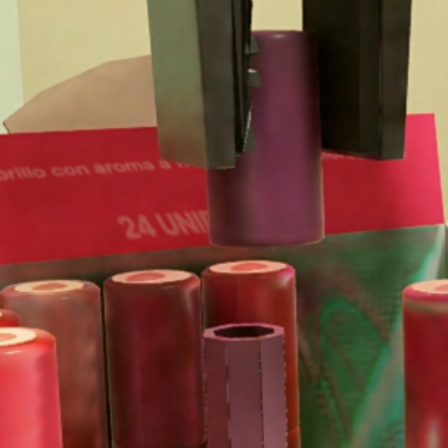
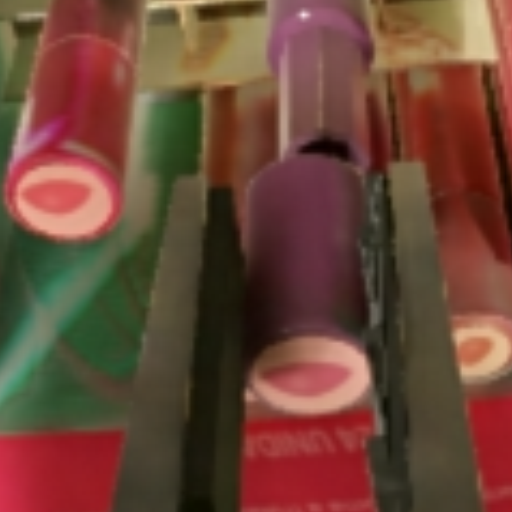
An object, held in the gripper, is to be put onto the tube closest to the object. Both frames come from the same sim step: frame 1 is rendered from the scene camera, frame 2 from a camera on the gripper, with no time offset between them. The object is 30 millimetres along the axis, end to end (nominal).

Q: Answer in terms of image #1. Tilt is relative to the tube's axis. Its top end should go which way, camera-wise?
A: Toward the camera.
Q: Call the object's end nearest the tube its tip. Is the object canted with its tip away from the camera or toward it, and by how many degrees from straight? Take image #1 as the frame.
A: Tip toward the camera, 3°
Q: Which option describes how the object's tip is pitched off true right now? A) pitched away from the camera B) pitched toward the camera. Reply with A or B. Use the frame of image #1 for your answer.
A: B
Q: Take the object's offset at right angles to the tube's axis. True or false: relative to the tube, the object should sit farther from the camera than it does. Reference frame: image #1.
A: True
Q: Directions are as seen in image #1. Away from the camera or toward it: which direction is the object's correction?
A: Away from the camera.
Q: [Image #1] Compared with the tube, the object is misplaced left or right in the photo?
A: Right
